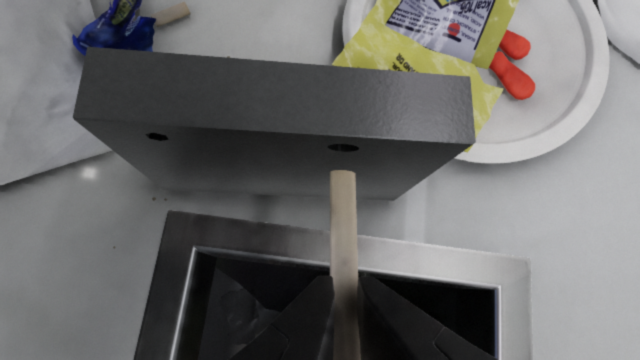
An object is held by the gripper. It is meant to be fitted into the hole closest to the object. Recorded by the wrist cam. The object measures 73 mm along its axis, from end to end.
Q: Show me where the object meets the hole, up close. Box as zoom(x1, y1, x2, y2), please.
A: zoom(270, 140, 430, 300)
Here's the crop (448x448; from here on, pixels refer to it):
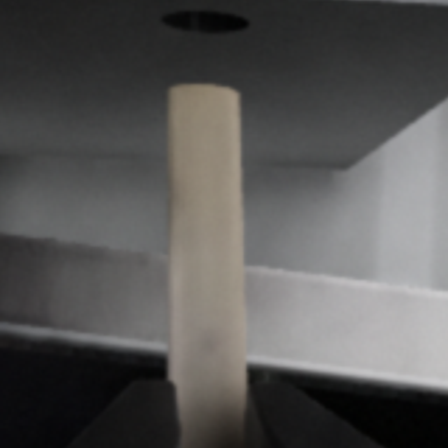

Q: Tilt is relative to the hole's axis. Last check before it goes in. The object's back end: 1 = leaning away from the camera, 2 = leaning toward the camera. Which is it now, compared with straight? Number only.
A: 2

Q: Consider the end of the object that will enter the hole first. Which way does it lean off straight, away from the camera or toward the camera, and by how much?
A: Away from the camera, 7.1°
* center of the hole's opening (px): (205, 22)
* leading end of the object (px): (203, 93)
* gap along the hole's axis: 9.0 mm
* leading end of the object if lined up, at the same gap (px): (204, 95)
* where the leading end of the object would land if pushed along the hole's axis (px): (203, 18)
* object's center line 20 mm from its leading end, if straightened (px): (201, 268)
